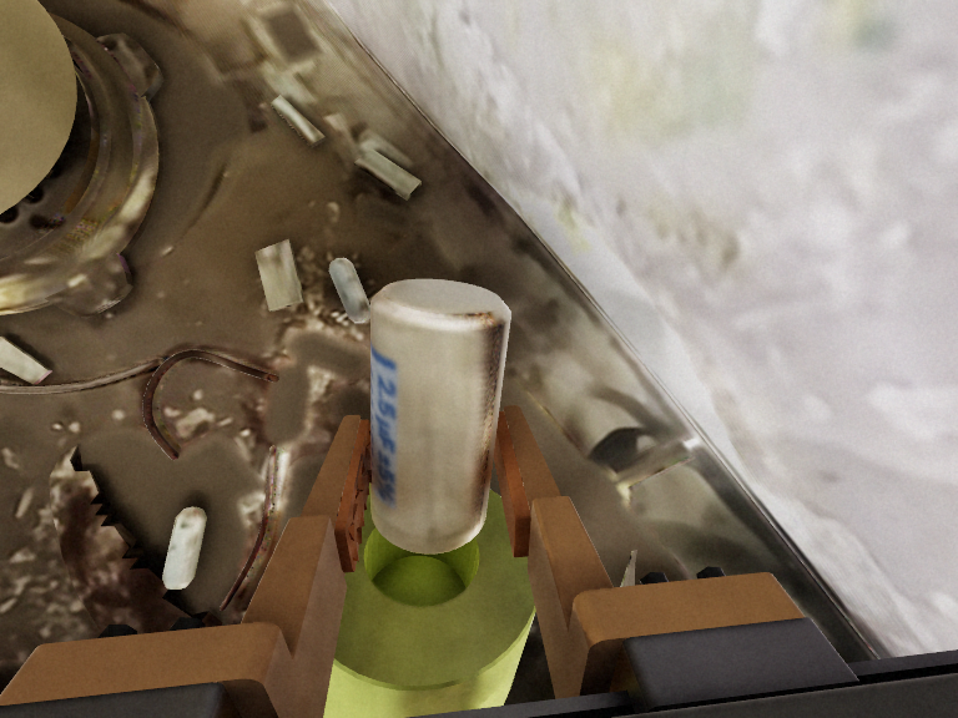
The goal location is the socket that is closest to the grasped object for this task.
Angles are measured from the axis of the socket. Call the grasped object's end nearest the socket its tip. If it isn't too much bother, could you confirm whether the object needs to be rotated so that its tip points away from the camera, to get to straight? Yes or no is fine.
Yes
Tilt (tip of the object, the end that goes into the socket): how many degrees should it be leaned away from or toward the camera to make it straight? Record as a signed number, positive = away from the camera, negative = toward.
3°
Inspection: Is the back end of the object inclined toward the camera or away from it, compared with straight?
The back end is inclined 3° away from the camera.
